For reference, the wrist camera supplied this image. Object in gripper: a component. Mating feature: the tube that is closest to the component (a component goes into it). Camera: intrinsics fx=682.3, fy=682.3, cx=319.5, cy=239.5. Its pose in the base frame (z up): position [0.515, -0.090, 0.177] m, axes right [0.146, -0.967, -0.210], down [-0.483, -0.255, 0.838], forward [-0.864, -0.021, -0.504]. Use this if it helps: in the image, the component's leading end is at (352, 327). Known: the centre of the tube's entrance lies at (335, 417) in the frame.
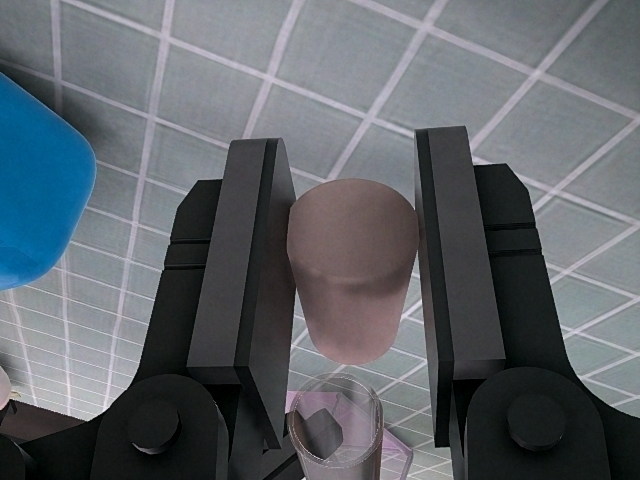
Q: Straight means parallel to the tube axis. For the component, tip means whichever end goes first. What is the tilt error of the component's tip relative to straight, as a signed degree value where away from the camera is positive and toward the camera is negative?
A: -7°
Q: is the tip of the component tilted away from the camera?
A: no
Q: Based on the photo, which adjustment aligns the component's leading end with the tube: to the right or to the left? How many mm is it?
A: left, 4.4 mm
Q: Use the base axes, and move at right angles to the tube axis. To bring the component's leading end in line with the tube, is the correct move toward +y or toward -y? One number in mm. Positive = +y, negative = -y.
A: 2.0
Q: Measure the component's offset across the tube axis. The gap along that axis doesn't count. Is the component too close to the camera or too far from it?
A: Too far
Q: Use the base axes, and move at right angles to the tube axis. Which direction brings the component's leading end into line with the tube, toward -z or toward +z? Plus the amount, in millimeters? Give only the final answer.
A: +z, 9.2 mm
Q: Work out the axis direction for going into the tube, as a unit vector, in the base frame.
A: [-0.98, -0.21, -0.01]
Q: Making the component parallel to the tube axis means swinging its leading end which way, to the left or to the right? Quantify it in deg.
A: right, 1 deg
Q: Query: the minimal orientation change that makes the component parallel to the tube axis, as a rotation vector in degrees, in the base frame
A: [2, -7, -1]
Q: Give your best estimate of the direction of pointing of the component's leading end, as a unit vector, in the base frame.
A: [-0.97, -0.22, 0.12]
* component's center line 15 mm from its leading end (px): (352, 276)
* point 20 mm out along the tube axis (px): (331, 382)
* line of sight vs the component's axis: 31 deg
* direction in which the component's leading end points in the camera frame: [0.05, 0.63, 0.78]
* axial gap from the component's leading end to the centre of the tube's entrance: 23.7 mm
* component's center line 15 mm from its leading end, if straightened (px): (351, 287)
